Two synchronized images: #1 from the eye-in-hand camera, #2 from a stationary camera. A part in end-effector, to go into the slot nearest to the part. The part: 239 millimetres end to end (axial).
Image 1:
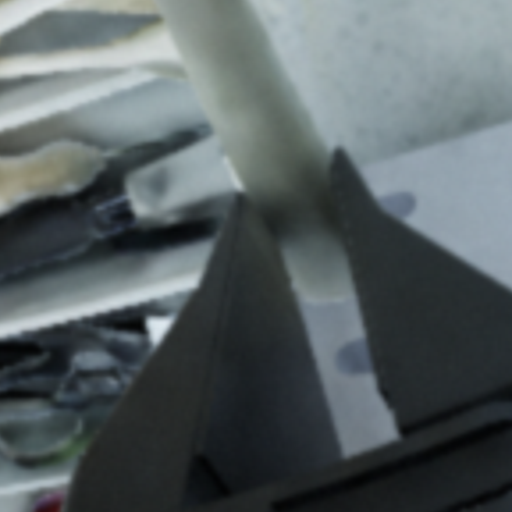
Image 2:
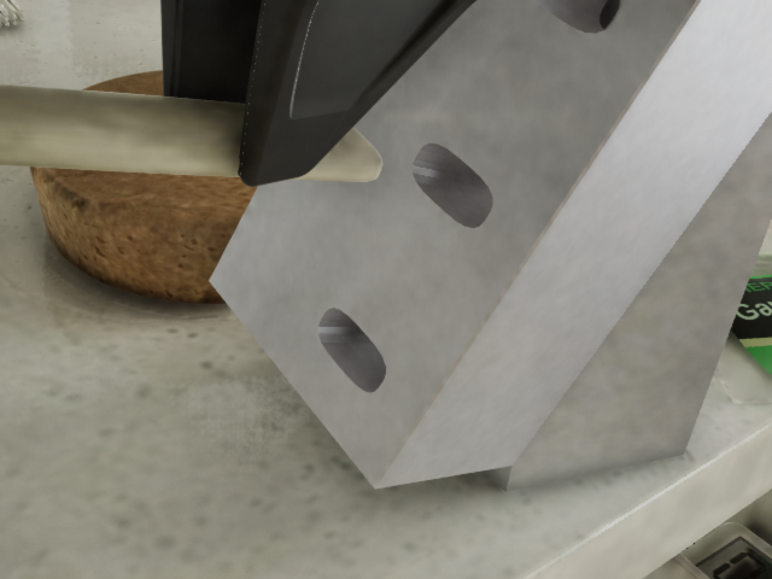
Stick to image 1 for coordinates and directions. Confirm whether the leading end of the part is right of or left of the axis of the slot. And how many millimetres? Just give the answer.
Right, 0.3 mm

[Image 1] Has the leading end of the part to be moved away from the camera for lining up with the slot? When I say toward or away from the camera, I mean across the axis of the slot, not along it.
Yes

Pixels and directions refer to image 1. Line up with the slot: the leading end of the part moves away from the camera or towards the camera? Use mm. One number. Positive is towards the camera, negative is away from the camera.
-3.1

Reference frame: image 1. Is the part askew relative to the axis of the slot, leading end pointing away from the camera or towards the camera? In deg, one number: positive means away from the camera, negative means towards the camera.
-6

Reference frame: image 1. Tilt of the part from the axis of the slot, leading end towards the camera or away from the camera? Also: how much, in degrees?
Towards, 6 degrees
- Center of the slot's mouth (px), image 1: [382, 351]
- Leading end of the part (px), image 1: [348, 291]
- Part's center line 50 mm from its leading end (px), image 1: [248, 95]
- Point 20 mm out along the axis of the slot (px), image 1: [352, 301]
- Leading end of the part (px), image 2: [358, 147]
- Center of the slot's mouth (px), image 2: [451, 184]
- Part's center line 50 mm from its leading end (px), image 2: [90, 128]
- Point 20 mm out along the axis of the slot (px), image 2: [383, 170]
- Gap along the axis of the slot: 27.3 mm
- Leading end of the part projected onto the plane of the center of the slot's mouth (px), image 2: [454, 168]
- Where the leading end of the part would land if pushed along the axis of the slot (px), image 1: [390, 360]
